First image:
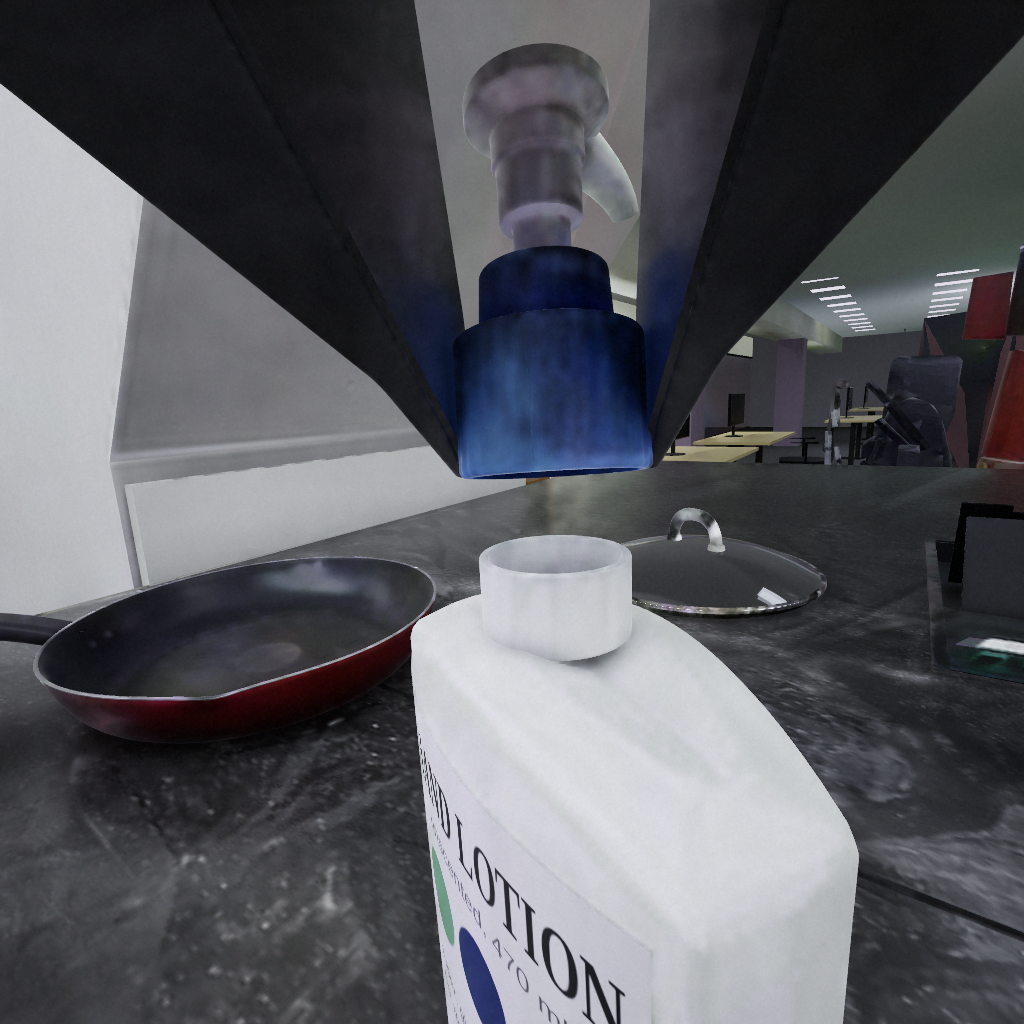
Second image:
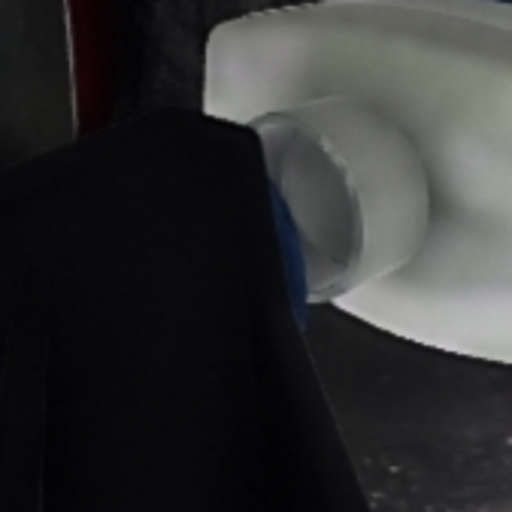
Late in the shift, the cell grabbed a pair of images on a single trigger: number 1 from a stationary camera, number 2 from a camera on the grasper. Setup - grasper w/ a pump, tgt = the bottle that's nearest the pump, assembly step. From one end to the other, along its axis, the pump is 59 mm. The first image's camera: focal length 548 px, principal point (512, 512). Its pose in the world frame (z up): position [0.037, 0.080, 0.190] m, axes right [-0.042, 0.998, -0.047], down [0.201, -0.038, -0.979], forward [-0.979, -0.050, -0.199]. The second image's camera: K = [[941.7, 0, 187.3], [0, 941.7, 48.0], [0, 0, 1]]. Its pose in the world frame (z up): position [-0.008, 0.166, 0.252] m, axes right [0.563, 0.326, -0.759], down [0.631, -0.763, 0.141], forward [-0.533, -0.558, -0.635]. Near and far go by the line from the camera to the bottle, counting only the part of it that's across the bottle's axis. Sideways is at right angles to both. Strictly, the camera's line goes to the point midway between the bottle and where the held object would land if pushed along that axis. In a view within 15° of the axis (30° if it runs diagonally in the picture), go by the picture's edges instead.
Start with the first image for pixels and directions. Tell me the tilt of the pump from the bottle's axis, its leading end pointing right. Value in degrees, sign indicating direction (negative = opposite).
1
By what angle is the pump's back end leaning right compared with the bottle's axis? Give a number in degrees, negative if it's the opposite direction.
-1
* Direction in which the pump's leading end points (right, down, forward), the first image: [0.05, 1.00, 0.03]
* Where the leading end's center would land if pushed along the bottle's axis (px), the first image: (558, 561)
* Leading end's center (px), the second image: (233, 266)
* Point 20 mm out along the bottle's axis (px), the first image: (550, 437)
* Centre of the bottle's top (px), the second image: (287, 208)
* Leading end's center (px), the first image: (555, 474)
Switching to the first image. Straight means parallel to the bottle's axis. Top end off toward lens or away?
away
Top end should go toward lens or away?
toward
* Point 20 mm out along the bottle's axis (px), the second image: (174, 248)
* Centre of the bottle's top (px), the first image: (554, 552)
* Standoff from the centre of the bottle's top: 14.5 mm
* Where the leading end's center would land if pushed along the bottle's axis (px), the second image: (313, 234)
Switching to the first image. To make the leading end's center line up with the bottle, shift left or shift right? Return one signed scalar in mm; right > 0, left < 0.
-0.6
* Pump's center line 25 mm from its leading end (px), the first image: (547, 316)
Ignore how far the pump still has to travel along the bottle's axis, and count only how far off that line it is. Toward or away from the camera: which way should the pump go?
Away from the camera
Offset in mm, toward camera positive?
5.3 mm
